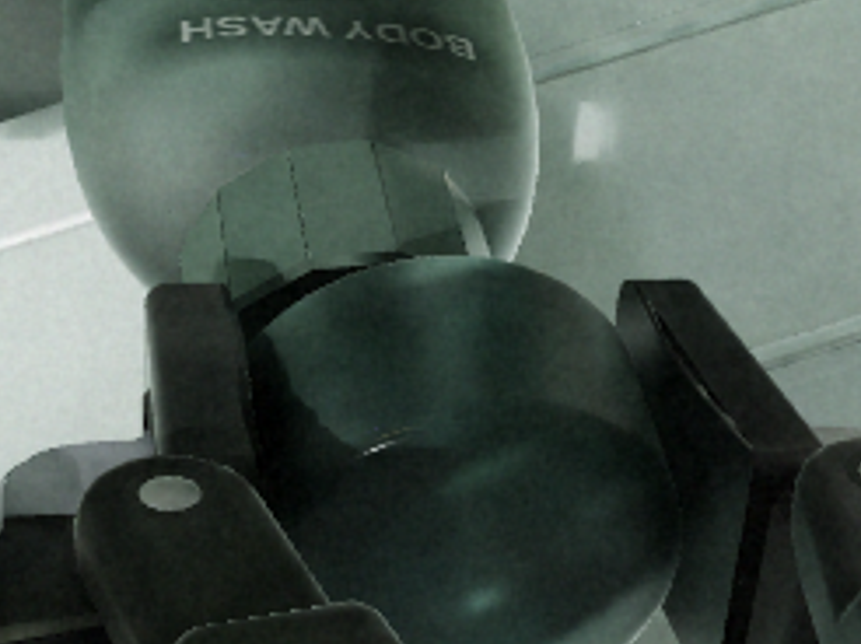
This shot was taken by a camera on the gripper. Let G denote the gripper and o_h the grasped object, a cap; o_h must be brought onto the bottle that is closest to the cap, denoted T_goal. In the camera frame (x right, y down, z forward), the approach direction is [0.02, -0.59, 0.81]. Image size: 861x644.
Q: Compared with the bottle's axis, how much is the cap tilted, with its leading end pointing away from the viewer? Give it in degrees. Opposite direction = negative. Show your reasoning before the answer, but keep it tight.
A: If it were straight, the cap would be seen about 41° from end-on
It's seen about 40° from end-on
Its tail end leans 41 - 40 = 1° toward the viewer, so its leading end points away from the viewer
Answer: 1
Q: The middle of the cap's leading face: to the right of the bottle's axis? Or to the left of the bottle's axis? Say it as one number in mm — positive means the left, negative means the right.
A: -6.1
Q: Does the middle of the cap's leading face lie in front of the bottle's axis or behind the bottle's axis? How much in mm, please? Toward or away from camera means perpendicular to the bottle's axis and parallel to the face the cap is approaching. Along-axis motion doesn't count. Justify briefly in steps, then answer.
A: Leading end at (425, 408), bottle at (354, 386)
Gap along the axis ≈ 14.4 mm
Pushed straight on, it lands at (401, 311)
Its miss has a component of 62.7 px toward the viewer
Scale that way ≈ 7.96 px/mm
Offset = 62.7 / 7.96 = 7.9 mm
Answer: in front, 7.9 mm
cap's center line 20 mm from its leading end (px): (463, 562)
